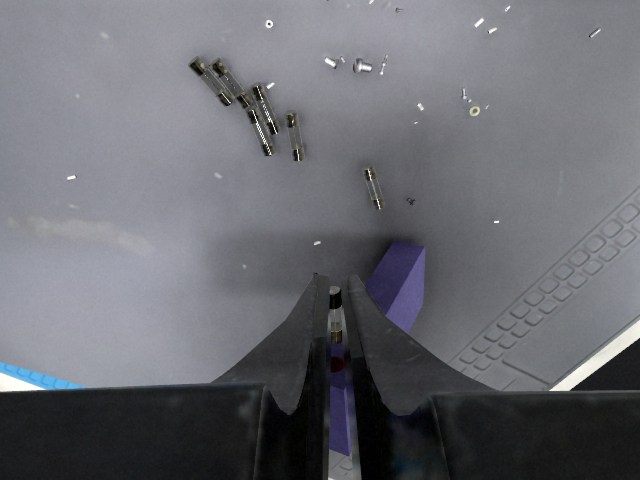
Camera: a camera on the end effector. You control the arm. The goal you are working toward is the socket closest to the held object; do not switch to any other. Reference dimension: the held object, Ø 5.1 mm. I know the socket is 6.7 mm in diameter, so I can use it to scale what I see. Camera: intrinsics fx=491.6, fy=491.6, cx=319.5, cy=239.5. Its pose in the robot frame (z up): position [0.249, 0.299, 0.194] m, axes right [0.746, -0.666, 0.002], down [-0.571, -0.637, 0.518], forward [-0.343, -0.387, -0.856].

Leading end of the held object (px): (336, 339)
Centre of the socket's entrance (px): (333, 364)
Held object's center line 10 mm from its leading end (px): (334, 314)
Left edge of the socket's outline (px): (323, 365)
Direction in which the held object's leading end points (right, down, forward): [0.08, 0.85, 0.51]
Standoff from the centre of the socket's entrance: 8 mm
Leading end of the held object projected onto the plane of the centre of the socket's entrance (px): (337, 357)

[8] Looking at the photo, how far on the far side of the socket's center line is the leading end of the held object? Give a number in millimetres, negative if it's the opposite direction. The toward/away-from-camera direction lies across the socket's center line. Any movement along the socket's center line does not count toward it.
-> 3

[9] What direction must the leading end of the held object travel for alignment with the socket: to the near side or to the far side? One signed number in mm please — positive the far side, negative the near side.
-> -3

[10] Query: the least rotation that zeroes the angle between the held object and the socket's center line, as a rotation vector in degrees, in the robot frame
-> [0, 0, 0]

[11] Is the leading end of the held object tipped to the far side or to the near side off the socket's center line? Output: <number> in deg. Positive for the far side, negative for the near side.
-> 0

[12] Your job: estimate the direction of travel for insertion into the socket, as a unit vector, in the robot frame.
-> [-0.61, -0.80, 0.00]

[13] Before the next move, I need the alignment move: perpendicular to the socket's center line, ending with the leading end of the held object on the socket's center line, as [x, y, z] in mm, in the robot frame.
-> [-1.2, 0.9, 3.1]

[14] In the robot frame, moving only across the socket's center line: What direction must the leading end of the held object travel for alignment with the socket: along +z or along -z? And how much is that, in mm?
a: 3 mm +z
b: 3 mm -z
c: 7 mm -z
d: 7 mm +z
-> a

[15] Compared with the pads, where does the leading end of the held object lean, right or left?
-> Right
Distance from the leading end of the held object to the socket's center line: 3 mm
